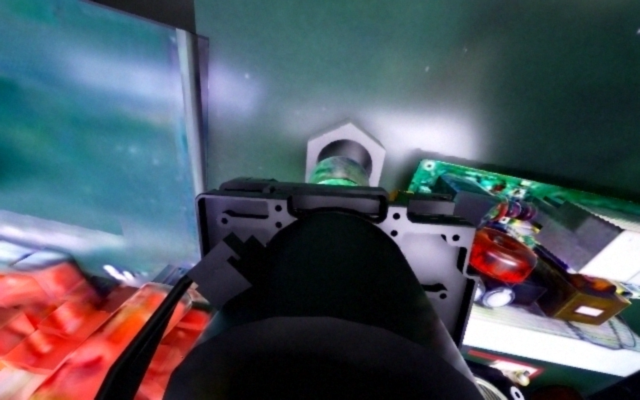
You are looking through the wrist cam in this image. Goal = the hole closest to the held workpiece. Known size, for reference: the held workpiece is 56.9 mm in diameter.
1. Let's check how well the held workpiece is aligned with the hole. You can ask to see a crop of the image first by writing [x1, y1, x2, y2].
[260, 110, 400, 250]
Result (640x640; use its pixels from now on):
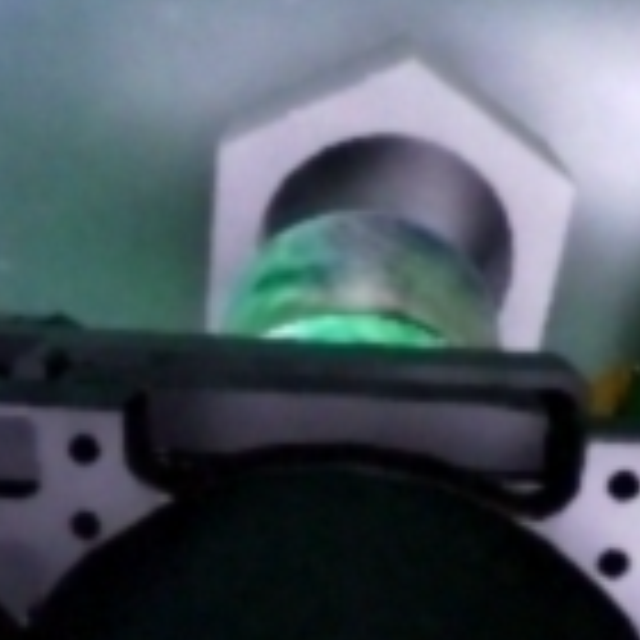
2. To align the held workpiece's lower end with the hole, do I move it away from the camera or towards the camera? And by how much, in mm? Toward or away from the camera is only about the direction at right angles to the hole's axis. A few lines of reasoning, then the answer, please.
Leading end at (359, 342), hole at (381, 265)
Gap along the axis ≈ 25.2 mm
Pushed straight in, it lands at (360, 297)
Its miss has a component of 32.2 px away from the camera
Scale that way ≈ 4.12 px/mm
Offset = 32.2 / 4.12 = 7.8 mm
So: towards, 7.8 mm
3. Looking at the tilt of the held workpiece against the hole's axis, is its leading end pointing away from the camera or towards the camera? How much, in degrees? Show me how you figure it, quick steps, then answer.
Leading end at (359, 342)
10 mm back along its center line: (357, 363)
If it were straight, that would be at (358, 362)
The difference has a component of 0.8 px away from the camera
At about 4.54 px/mm, that's 0.8 / 4.54 = 0.2 mm
Its back end leans asin(0.2 / 10) = 1° that way, so its leading end points towards the camera
So: towards, 1°
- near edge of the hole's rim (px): (382, 133)
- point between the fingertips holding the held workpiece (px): (350, 454)
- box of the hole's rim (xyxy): [253, 133, 514, 381]
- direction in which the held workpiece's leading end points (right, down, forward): [0.11, -0.48, 0.87]
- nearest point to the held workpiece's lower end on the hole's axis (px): (383, 306)
